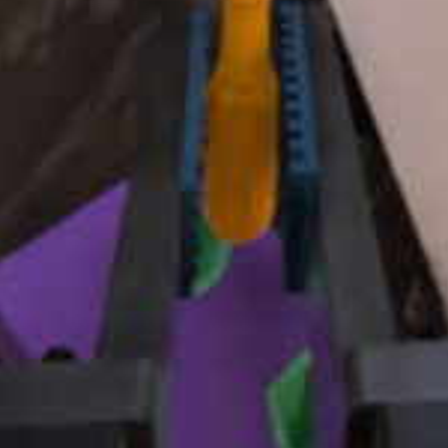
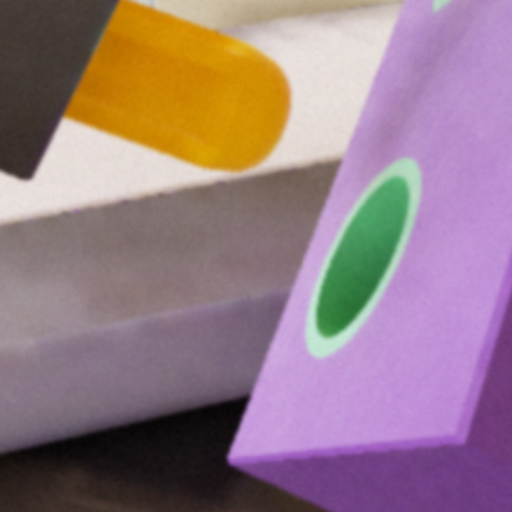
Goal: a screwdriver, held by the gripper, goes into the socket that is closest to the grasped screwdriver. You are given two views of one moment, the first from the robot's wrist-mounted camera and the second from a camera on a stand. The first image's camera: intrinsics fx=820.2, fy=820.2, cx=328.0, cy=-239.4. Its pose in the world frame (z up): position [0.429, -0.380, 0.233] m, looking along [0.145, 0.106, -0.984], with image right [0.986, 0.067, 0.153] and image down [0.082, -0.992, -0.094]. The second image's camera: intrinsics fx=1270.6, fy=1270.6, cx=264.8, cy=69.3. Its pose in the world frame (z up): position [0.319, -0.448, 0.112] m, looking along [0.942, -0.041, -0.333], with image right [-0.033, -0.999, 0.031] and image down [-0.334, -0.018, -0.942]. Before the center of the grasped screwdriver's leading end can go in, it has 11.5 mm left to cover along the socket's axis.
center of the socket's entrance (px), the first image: (177, 247)
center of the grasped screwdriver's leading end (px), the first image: (239, 227)
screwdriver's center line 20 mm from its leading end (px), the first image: (241, 142)
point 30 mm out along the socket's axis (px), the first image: (190, 137)
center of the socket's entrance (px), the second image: (361, 255)
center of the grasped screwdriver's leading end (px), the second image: (279, 125)
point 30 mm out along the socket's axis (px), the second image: (90, 116)
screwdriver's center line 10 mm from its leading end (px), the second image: (190, 93)
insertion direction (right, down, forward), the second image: [0.87, 0.46, 0.18]
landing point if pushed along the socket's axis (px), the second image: (372, 174)
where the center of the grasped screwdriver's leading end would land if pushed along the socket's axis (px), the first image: (232, 267)
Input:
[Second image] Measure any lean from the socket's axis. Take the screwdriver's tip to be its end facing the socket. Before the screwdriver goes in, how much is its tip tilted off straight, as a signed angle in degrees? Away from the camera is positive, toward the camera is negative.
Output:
+2°
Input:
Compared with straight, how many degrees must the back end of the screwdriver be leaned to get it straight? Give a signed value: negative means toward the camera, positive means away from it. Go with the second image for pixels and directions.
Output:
+2°
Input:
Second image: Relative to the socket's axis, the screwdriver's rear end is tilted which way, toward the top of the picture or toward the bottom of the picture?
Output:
down
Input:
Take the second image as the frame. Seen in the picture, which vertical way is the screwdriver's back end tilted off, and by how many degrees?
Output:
Down, 8°
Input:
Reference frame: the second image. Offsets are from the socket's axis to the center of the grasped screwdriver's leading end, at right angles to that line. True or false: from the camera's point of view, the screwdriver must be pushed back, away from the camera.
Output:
False
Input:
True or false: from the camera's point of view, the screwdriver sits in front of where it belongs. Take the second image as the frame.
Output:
False
